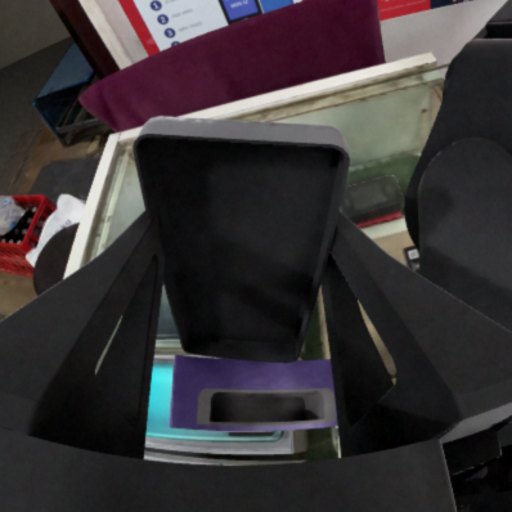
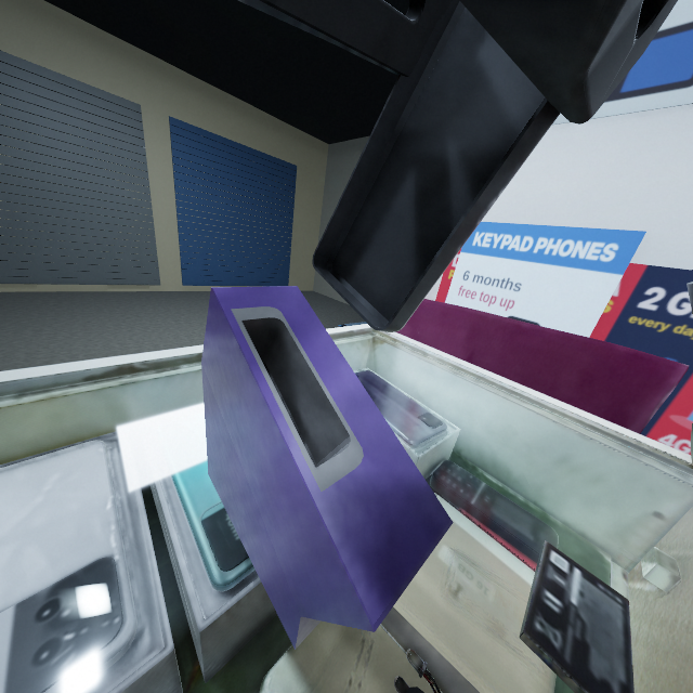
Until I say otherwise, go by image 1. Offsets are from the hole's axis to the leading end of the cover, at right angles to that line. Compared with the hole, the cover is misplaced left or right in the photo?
Left
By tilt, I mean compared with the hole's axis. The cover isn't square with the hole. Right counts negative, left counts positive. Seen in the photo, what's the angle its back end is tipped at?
10°
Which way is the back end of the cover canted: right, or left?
It's canted left.
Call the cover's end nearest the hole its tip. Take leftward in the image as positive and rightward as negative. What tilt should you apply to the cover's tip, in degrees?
10°
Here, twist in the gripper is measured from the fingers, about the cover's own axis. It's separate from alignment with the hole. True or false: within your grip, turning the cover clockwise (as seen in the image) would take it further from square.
True
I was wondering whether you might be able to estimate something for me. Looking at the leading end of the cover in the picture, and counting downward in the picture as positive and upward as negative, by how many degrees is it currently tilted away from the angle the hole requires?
+13°
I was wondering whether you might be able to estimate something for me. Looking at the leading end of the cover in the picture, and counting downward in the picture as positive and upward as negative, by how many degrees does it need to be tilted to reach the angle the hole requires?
-13°
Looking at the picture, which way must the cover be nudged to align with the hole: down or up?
Down
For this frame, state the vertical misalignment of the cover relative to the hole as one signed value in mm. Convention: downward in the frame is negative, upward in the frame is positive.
+24.9 mm
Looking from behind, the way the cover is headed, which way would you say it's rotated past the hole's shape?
Clockwise.
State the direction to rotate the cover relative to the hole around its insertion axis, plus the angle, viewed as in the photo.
counterclockwise, 7°
